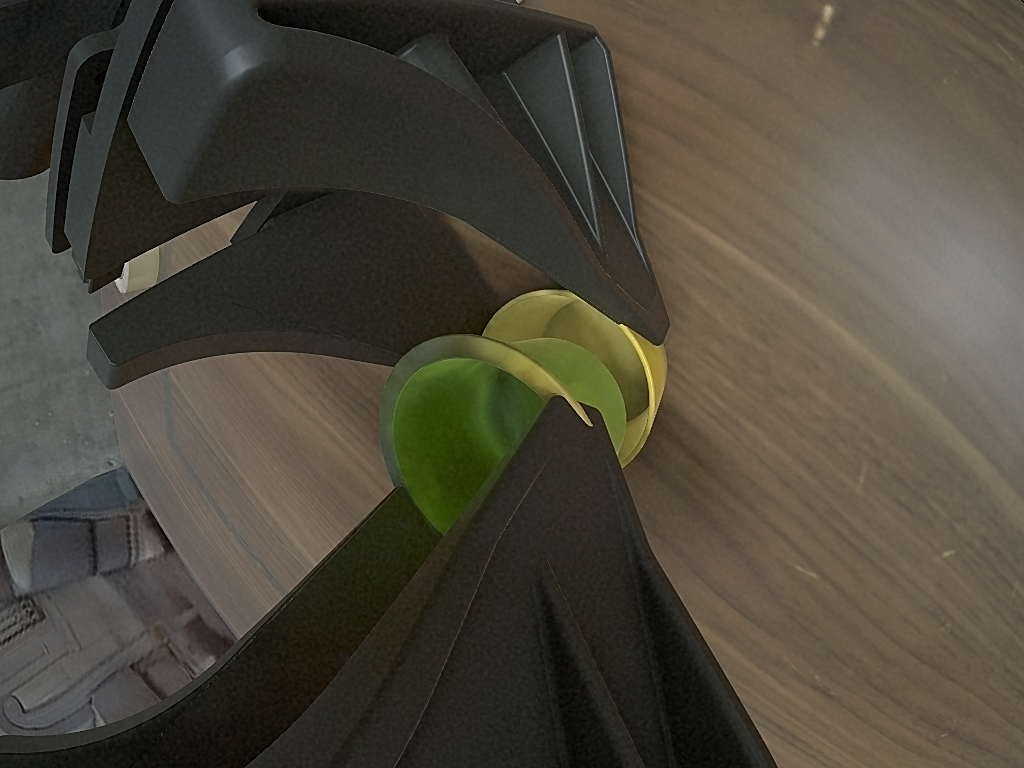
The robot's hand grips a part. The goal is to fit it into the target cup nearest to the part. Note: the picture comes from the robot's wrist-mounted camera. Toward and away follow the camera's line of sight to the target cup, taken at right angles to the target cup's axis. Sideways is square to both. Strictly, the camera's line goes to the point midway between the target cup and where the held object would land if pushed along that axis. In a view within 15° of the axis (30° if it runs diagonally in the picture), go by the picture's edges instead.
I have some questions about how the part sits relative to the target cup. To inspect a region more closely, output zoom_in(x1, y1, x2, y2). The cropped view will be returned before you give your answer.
zoom_in(400, 180, 750, 530)
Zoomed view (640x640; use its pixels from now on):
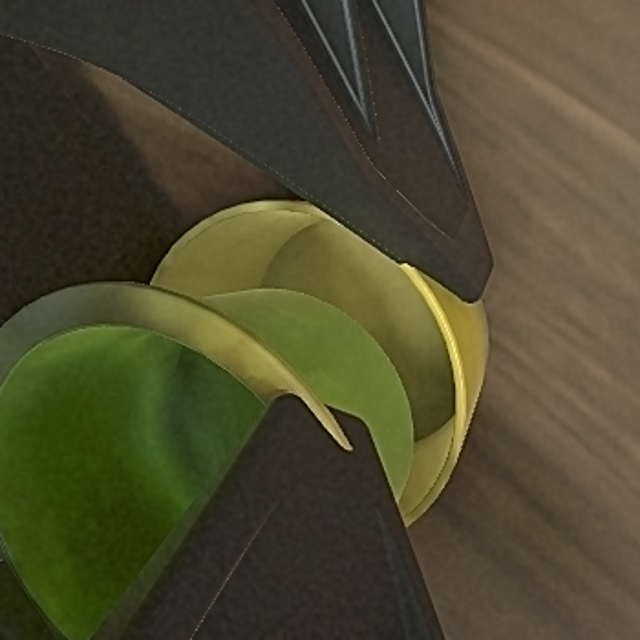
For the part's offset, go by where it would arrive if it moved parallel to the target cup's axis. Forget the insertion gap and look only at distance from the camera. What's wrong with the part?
Too far from the camera.
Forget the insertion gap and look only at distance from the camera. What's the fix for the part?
Move it toward the camera.
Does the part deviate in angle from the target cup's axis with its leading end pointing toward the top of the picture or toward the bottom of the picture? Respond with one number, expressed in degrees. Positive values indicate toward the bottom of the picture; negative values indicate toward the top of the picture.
-1
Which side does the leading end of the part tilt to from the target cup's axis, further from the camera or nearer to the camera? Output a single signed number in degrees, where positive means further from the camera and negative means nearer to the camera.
0
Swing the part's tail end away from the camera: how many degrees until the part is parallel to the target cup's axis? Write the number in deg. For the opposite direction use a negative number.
0
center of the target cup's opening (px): (287, 385)
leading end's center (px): (284, 421)
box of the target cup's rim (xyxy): [144, 212, 455, 542]
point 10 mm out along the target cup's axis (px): (252, 409)
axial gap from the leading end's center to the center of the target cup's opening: 0.7 mm
